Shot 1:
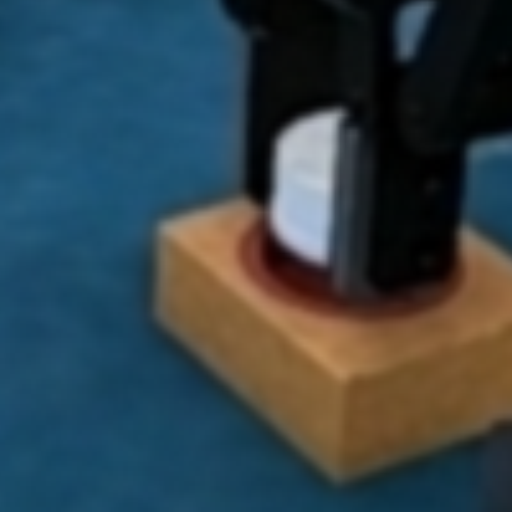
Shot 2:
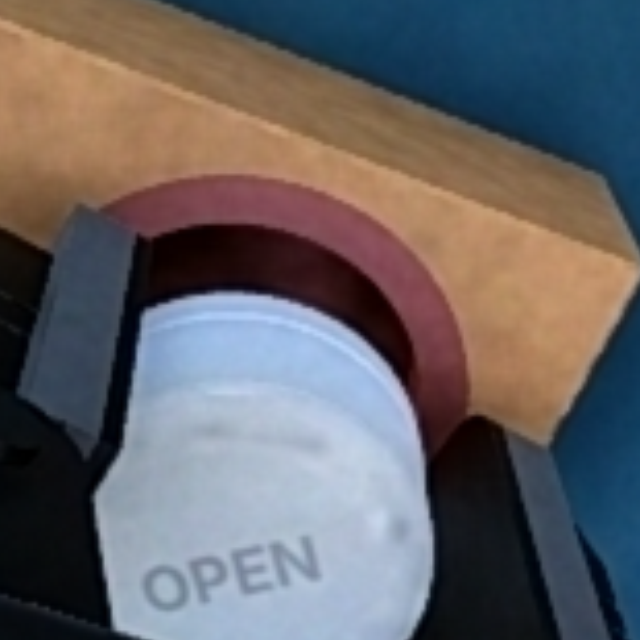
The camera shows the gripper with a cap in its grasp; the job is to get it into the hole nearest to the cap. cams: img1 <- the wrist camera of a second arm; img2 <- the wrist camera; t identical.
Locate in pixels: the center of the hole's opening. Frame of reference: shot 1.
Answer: [350, 257]

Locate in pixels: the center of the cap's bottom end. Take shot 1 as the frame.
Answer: [360, 224]

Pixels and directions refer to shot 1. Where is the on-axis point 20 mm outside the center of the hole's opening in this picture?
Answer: [356, 168]

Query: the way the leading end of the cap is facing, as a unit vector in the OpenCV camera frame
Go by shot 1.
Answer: [0.07, 0.90, 0.43]

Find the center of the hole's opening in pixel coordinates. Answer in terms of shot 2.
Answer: [229, 404]

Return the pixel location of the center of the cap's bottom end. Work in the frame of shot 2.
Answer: [230, 467]

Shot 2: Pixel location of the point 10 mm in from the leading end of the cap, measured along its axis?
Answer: [230, 527]

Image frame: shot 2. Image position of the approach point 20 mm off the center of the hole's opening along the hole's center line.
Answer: [224, 522]

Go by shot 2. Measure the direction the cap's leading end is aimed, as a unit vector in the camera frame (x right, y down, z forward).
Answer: [0.02, -0.52, 0.86]

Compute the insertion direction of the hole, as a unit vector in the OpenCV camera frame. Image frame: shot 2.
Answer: [0.03, -0.52, 0.85]

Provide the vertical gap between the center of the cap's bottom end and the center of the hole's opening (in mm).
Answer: 6.0

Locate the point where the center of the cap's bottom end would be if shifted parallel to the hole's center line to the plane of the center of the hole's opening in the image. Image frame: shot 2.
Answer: [232, 434]

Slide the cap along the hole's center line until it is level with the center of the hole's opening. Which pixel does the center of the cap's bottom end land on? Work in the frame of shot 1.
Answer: [358, 250]

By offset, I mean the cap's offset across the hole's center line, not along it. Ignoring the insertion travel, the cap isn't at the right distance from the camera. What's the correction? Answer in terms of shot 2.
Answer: Bring it closer to the camera.

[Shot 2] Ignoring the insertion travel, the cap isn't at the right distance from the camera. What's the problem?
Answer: It's too far from the camera.

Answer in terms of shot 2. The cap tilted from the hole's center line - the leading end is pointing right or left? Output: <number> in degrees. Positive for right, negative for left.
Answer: -1

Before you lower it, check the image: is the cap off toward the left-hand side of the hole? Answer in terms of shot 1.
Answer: No

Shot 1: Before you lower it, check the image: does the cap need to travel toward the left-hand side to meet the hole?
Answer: Yes
